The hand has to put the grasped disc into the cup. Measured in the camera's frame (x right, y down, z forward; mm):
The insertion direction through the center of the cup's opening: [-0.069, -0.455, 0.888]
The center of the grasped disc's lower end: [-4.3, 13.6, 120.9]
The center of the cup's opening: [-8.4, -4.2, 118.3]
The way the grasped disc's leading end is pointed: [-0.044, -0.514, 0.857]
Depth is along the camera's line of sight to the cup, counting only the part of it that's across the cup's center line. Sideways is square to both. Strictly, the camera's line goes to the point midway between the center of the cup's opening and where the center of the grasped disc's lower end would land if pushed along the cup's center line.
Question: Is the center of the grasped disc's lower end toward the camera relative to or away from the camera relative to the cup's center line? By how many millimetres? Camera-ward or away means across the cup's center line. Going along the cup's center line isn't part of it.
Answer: Away, 17.1 mm
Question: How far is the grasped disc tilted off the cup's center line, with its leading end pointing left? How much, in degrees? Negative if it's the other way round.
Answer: -1.5
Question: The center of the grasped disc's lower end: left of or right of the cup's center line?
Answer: Right
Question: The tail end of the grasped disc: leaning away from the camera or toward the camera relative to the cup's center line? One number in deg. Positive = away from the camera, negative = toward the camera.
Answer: +3.8
